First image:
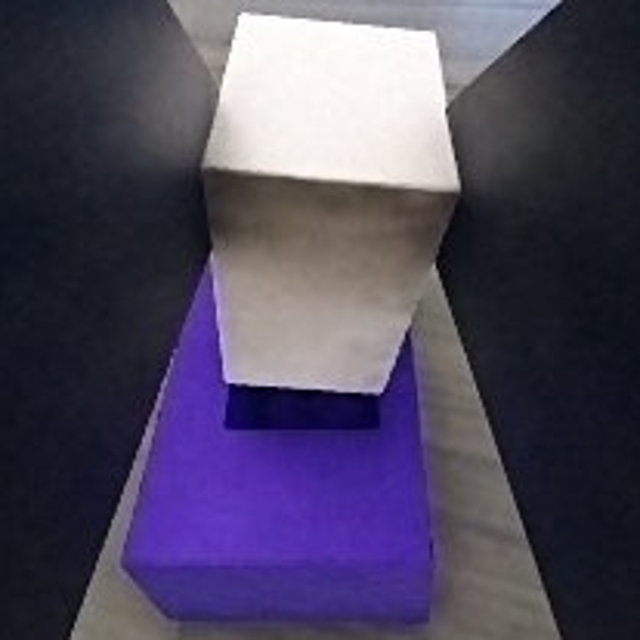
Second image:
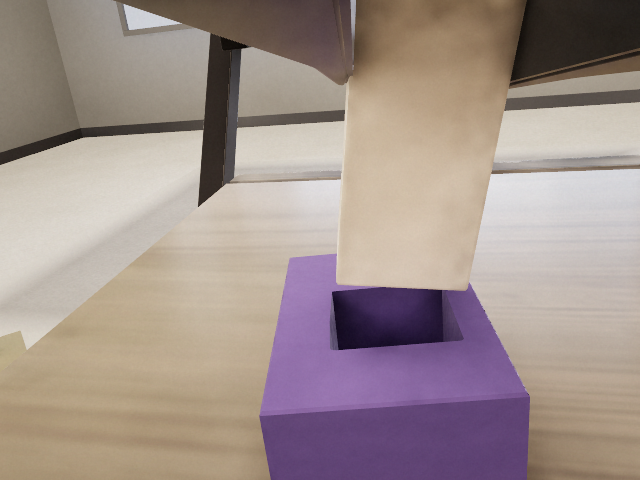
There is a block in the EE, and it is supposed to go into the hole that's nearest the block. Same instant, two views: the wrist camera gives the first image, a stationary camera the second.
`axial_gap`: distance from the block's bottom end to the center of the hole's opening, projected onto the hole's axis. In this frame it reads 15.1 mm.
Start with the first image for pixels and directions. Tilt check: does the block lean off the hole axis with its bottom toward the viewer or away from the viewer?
away
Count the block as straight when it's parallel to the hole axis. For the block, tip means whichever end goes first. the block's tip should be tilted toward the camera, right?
yes
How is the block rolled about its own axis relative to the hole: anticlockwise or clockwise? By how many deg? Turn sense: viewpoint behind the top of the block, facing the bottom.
clockwise, 1°
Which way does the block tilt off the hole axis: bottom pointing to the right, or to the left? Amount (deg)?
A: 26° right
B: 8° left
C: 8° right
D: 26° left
B
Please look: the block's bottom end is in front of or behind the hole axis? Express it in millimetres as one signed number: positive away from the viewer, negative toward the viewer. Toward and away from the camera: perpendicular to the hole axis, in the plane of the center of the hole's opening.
-0.5
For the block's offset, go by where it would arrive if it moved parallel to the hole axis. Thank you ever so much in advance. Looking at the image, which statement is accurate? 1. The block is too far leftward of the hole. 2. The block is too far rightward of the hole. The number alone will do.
2
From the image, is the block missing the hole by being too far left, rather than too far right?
No
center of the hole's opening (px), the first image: (305, 354)
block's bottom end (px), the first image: (309, 313)
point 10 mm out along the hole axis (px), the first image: (300, 328)
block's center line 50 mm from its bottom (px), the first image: (334, 153)
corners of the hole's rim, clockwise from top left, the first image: (244, 293), (374, 290), (380, 429), (221, 430)
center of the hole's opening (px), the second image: (390, 313)
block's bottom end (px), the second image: (396, 258)
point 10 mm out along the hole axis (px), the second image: (388, 277)
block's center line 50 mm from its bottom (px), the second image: (427, 44)
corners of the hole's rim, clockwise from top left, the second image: (330, 291), (441, 282), (465, 340), (329, 350)
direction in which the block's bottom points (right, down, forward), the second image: [-0.06, 0.88, 0.48]
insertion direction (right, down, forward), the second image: [0.11, 0.93, 0.36]
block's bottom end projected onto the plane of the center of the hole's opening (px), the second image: (399, 312)
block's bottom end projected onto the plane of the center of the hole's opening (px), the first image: (315, 353)
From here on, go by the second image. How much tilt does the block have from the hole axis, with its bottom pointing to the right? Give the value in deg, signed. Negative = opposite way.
-10
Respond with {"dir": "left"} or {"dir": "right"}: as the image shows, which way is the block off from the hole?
{"dir": "right"}
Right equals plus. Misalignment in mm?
2.3 mm
